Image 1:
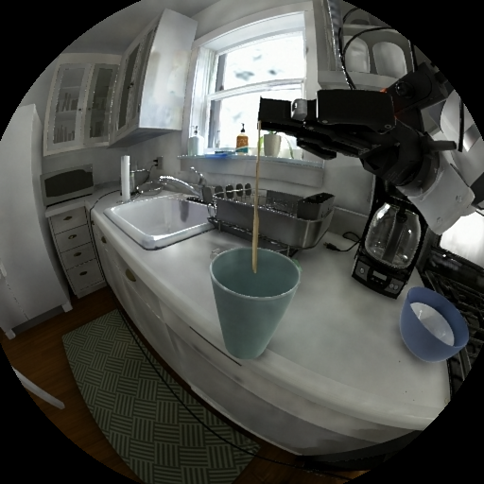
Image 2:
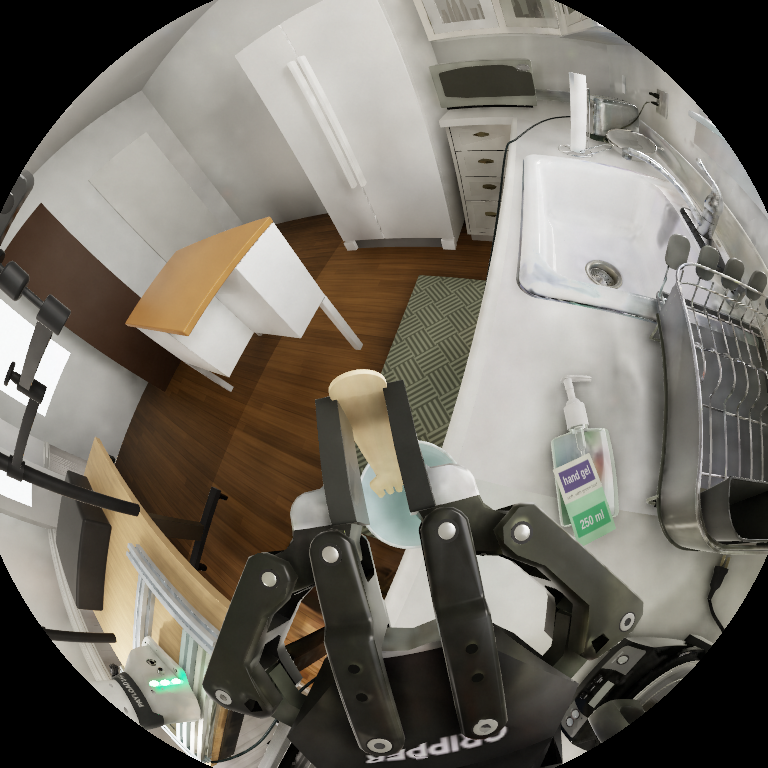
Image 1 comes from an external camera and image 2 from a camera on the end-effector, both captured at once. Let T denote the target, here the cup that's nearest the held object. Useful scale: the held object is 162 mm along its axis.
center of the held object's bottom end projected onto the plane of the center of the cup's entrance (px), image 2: (397, 493)
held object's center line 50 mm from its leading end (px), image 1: (257, 212)
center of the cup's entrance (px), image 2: (408, 493)

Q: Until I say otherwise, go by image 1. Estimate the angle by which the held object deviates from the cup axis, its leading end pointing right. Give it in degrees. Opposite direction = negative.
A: 3

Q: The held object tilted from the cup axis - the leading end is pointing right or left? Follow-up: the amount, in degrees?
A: right, 3°
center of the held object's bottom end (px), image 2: (395, 492)
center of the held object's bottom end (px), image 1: (254, 268)
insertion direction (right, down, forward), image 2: [0.32, 0.44, 0.84]
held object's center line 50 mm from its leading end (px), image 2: (390, 477)

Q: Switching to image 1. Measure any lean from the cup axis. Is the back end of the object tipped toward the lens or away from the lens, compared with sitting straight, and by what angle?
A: Away from the lens, 13°

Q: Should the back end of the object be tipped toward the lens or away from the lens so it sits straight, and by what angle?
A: Toward the lens, 13°
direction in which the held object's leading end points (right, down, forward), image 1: [-0.04, 0.98, 0.20]
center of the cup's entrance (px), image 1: (256, 267)
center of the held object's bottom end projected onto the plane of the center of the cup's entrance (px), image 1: (253, 272)
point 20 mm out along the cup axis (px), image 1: (258, 248)

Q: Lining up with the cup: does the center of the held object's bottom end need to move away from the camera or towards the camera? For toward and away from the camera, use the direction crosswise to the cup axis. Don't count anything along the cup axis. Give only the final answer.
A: away

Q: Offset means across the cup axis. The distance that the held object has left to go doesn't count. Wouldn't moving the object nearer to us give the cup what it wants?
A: No
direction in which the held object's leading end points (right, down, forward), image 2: [0.11, 0.54, 0.84]
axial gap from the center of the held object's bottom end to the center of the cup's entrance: 4.6 mm
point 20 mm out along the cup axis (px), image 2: (401, 491)

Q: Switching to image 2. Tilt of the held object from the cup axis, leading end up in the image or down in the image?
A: down

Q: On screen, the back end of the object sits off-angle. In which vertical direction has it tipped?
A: Up
